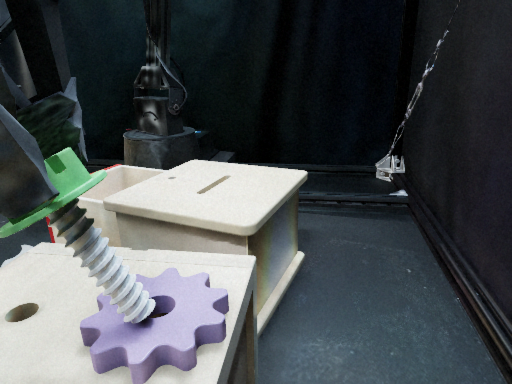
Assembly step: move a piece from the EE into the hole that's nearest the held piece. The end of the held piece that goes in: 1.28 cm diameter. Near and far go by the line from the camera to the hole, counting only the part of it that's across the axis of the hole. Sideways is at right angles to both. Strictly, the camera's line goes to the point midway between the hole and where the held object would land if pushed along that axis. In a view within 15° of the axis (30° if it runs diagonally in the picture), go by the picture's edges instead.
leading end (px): [142, 312]
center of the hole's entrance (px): [157, 305]
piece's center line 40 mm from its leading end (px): [72, 220]
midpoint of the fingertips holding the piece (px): [52, 196]
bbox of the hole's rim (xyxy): [139, 295, 175, 317]
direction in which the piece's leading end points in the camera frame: [0.45, 0.83, 0.32]
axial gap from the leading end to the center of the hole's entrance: 3.7 mm
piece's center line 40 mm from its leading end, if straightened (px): [125, 206]
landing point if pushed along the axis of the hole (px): [144, 320]
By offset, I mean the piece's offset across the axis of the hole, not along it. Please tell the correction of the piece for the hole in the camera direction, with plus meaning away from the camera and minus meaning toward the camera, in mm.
+6.5 mm
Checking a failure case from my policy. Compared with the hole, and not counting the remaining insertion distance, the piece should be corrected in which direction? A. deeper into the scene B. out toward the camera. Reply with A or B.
A
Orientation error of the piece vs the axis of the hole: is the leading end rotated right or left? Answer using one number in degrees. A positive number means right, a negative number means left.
24
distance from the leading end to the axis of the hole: 8.4 mm
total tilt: 26 deg
